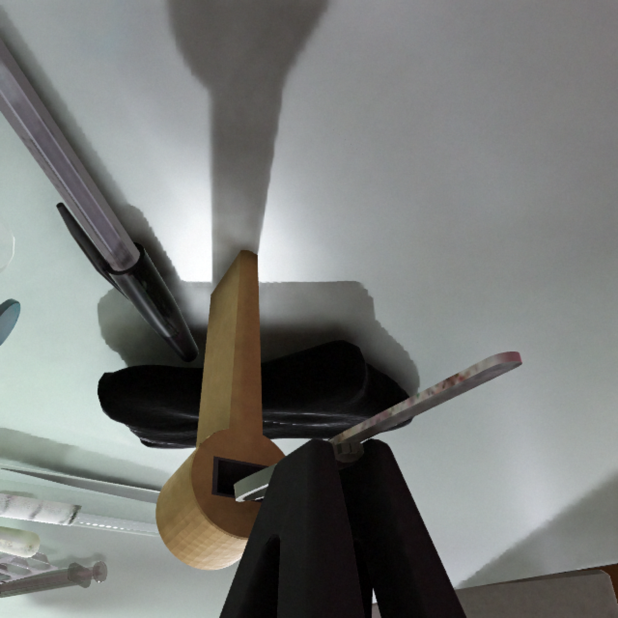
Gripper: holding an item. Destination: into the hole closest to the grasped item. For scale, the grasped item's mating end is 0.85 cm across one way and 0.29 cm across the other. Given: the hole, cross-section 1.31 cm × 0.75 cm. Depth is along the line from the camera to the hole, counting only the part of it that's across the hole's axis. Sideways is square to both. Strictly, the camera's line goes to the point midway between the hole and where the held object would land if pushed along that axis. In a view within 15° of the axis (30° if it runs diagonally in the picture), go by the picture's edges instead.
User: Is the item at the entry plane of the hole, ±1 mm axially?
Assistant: No
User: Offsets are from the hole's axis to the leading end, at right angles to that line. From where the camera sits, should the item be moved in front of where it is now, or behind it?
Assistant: behind
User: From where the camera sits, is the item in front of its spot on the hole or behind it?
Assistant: in front
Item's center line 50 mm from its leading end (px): (369, 433)
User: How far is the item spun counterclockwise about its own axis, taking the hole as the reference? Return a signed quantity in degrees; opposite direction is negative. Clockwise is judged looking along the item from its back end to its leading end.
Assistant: 13
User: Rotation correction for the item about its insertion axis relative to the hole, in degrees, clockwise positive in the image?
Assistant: +13
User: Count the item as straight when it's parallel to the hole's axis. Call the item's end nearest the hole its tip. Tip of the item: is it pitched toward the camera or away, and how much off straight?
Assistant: Away, 8°
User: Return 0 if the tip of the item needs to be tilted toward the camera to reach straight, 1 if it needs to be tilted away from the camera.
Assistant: 0
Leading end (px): (244, 493)
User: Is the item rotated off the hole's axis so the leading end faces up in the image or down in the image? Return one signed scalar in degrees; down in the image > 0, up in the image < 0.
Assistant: -6
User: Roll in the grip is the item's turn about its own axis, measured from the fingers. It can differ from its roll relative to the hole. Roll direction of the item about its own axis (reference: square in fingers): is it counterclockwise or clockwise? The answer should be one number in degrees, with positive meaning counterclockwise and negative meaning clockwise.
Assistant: 14
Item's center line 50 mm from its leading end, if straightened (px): (372, 381)
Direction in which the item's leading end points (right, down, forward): [-0.45, 0.39, 0.80]
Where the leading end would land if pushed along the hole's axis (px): (233, 503)
